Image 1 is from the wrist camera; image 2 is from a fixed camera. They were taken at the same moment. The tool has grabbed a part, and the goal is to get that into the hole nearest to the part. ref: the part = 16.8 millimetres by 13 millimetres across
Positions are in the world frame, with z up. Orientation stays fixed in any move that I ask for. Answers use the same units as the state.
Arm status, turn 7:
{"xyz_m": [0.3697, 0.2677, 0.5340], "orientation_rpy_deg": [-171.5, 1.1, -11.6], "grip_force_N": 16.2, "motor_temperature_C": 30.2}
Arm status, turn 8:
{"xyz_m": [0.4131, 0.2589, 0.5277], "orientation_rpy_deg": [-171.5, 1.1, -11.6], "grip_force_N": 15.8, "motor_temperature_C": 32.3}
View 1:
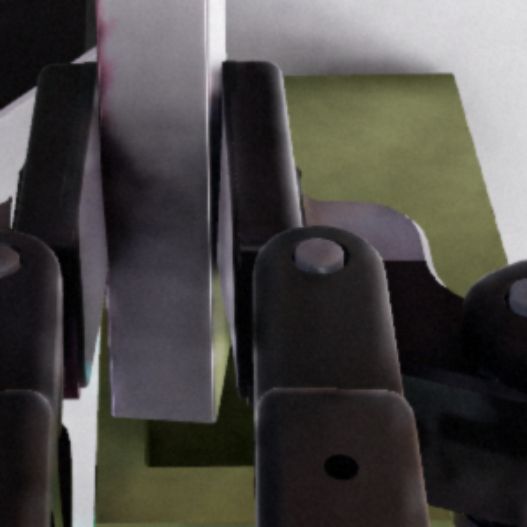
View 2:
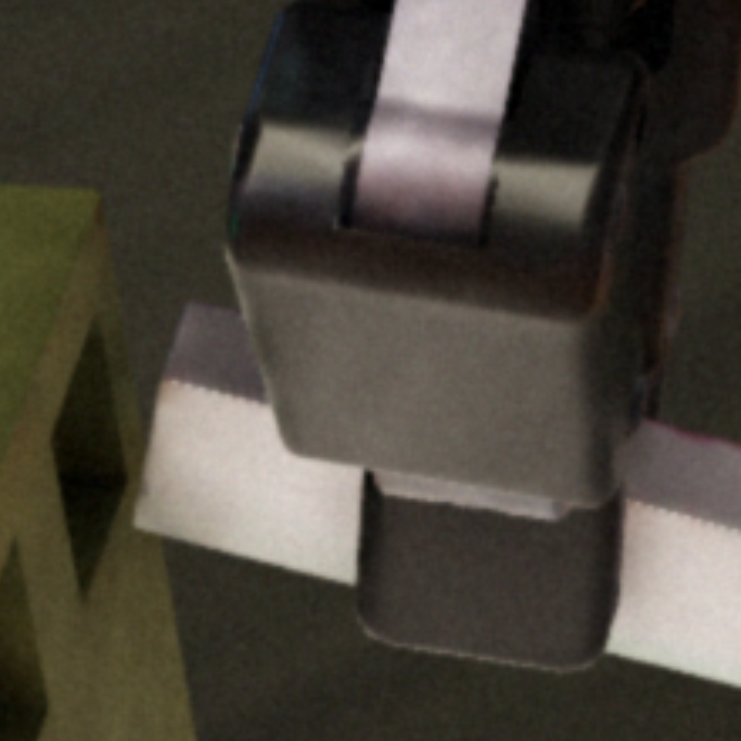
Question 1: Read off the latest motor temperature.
32.3 C
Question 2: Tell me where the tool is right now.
[0.4131, 0.2589, 0.5277]
